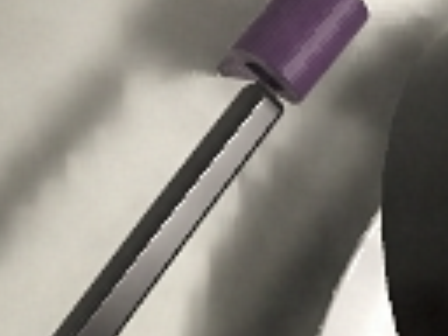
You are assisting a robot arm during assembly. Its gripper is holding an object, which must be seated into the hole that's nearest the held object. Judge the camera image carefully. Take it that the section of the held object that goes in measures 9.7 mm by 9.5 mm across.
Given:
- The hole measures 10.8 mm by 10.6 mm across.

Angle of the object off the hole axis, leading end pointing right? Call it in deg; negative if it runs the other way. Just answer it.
-1
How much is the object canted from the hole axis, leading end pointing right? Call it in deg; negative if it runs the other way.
-1
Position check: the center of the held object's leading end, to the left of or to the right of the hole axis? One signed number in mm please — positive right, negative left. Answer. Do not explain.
3.3
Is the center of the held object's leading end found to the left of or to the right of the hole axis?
right
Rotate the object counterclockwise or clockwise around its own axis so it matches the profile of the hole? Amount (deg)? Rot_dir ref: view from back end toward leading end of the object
Can't tell exactly from this view: somewhere between 11 degrees clockwise and 30 degrees counterclockwise. A closer look or another angle would help.
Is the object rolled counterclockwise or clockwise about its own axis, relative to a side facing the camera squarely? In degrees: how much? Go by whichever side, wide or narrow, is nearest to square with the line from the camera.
Can't tell exactly from this view: probably between 57 degrees clockwise and 16 degrees clockwise. A closer look or another angle would help.
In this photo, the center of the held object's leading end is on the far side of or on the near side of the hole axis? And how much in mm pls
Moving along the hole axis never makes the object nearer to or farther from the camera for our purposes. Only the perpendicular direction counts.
Unclear from this view: probably between 19.0 mm to the near side and 3.0 mm to the near side. I'd look again from closer, or from another side.
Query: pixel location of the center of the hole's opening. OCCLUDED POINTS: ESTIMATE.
[264, 76]
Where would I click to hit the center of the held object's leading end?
[269, 91]
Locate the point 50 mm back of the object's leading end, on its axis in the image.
[141, 257]
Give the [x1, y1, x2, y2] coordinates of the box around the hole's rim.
[242, 62, 288, 90]
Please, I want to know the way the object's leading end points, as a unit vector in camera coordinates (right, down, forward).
[0.61, -0.79, -0.06]
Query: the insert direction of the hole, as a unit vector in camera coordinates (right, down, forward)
[0.62, -0.78, -0.12]
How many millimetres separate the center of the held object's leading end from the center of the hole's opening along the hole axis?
4.1 mm
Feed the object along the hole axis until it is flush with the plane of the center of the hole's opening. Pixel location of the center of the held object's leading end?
[280, 79]
